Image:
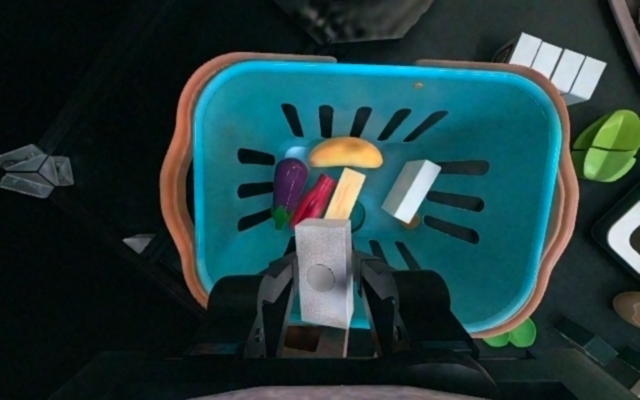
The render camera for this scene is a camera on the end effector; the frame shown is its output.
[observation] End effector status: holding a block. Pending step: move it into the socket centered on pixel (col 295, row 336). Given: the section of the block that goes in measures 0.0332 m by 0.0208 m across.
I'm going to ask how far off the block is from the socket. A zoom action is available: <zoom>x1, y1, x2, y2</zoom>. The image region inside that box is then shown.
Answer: <zoom>210, 180, 420, 390</zoom>
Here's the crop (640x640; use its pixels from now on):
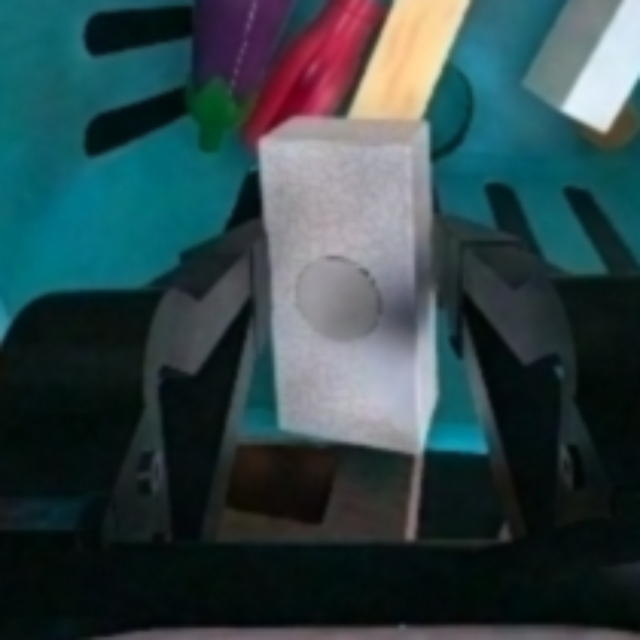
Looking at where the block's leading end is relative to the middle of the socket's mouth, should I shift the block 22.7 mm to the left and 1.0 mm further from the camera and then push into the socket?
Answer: Not yet. Swing the block's tail end 4 degrees to the right, pivoting on its leading end. Twist it 7 degrees anticlockwise, as seen from its tail end. Then make that move, and slide it straight in.
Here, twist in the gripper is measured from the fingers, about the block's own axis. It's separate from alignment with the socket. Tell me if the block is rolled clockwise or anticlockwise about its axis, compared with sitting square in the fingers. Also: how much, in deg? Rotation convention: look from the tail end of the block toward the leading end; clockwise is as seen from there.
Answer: 17 degrees clockwise
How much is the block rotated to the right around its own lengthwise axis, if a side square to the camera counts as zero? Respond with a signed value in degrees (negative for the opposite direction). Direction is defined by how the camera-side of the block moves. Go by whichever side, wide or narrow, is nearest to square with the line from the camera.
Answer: -18
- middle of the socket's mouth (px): (261, 478)
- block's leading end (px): (359, 413)
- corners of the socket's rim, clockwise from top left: (211, 437), (340, 458), (321, 526), (176, 499)
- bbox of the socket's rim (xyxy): [176, 437, 340, 526]
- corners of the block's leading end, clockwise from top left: (308, 376), (438, 396), (421, 457), (276, 430)
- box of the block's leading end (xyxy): [276, 376, 438, 457]
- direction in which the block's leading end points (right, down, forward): [0.05, 0.99, 0.15]
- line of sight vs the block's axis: 54 degrees
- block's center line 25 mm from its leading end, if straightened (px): (362, 312)
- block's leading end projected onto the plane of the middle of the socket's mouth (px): (357, 481)
